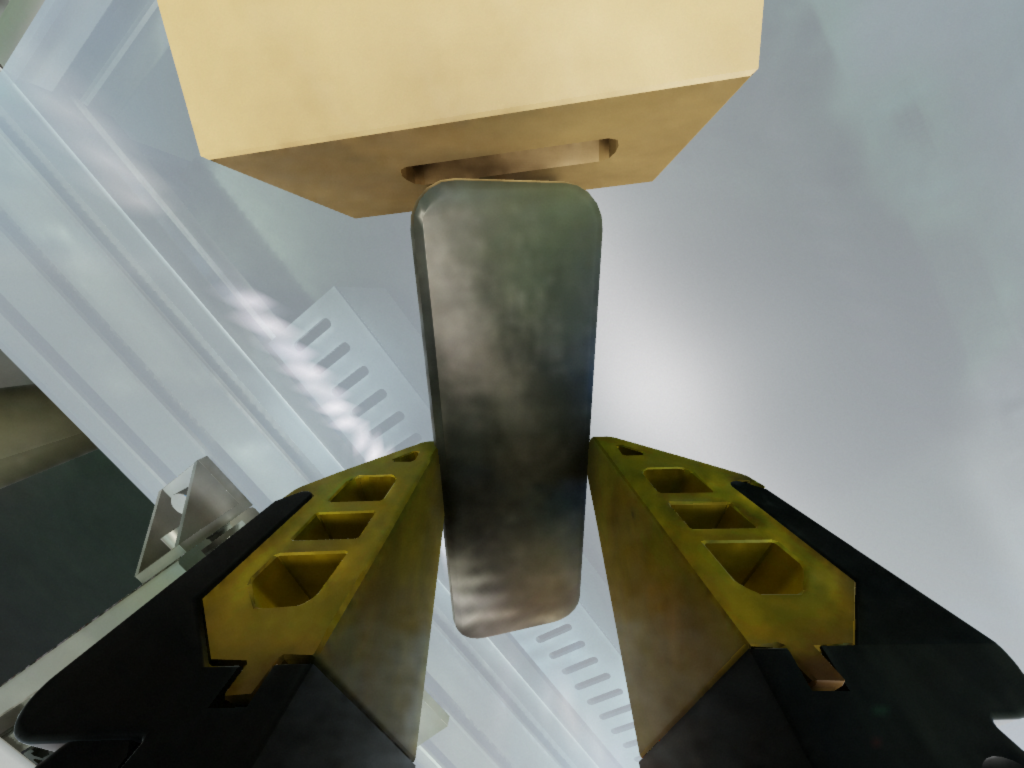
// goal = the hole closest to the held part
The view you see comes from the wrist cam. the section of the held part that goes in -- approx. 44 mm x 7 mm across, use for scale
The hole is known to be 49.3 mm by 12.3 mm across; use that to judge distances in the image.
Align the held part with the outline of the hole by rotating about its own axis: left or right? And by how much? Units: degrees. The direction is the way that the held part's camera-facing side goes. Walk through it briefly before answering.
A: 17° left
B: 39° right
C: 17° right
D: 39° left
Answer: Across its leading end, its midline runs from (430, 178) to (582, 182)
Matched to the hole, that would run from (434, 184) to (588, 177)
So it's rolled about 17° right
So: A
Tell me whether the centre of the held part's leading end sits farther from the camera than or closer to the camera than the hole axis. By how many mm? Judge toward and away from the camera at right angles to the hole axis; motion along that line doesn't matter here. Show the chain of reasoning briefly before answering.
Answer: Leading end at (509, 180), hole at (506, 164)
Gap along the axis ≈ 5.1 mm
Pushed straight in, it lands at (507, 154)
Its miss has a component of 9.7 px closer to the camera
Scale that way ≈ 1.81 px/mm
Offset = 9.7 / 1.81 = 5.4 mm
So: 5.4 mm closer
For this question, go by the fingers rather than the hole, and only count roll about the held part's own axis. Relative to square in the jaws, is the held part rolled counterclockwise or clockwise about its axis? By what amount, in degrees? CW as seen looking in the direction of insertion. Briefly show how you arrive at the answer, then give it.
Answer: Across its leading end, its midline runs from (430, 178) to (582, 182)
Square in the fingers, that would run from (432, 182) to (587, 179)
So it's rolled about 11° clockwise
So: 11° clockwise
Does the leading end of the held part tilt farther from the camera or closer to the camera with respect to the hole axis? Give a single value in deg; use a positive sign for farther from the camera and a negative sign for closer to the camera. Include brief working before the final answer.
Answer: If it were straight, the held part would be seen about 73° from end-on
It's seen about 78° from end-on
Its rear end leans 78 - 73 = 5° farther from the camera, so its leading end points closer to the camera
So: -5
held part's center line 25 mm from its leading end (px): (512, 298)
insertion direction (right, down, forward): [-0.09, -0.96, -0.25]
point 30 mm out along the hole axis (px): (517, 298)
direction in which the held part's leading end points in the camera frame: [-0.02, -0.94, -0.33]
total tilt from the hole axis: 6°
